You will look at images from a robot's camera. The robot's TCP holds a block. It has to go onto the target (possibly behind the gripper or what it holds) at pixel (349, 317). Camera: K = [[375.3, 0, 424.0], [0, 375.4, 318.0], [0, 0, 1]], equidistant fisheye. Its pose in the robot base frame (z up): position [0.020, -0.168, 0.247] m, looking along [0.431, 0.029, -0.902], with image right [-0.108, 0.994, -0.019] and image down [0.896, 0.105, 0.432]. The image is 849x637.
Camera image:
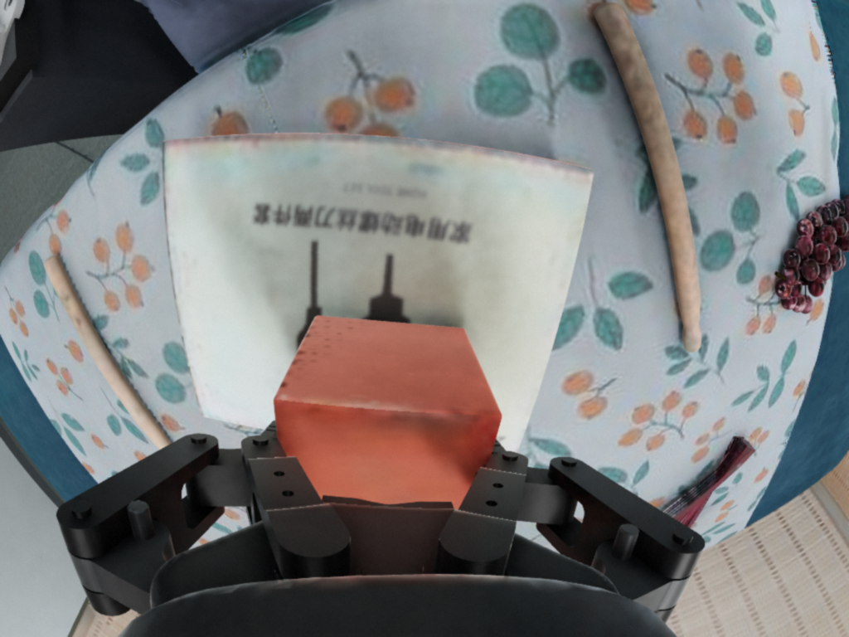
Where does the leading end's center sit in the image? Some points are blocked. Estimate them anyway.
(384, 386)

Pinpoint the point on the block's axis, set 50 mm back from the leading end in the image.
(382, 456)

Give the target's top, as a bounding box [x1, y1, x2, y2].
[161, 140, 596, 458]

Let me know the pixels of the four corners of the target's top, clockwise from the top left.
(161, 140), (596, 168), (516, 458), (200, 417)

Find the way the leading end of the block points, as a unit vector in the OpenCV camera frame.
[-0.08, -0.37, 0.93]

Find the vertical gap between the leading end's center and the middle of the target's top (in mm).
9 mm

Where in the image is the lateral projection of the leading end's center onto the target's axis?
(345, 326)

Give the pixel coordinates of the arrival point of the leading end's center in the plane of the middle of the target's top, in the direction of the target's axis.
(386, 375)

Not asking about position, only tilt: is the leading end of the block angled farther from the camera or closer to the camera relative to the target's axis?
farther

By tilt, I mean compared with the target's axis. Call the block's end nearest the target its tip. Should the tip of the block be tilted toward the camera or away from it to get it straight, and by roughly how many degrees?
Toward the camera, 5.5°

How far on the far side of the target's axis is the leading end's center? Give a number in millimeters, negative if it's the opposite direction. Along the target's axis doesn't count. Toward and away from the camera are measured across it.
26

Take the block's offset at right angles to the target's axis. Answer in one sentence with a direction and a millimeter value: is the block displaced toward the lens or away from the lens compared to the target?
It is displaced 26 mm away from the lens.

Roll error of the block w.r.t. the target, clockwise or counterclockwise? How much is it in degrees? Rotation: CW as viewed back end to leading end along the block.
clockwise, 1.0°

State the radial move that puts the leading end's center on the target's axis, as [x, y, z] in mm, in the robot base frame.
[-30.4, -19.6, 0.0]

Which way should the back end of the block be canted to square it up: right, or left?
It should be canted left.

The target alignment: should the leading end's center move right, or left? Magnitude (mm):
left, 26 mm

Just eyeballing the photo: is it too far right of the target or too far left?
It's too far right.

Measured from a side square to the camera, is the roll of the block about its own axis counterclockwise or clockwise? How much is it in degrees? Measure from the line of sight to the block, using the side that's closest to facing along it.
clockwise, 2.5°

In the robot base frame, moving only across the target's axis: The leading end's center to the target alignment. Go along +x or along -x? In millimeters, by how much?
-x, 30 mm

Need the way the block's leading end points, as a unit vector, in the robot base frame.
[0.08, -0.09, -0.99]

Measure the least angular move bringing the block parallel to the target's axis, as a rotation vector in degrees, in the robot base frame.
[5, 5, 0]

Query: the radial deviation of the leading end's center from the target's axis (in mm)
36 mm

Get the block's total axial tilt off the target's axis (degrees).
6.7°
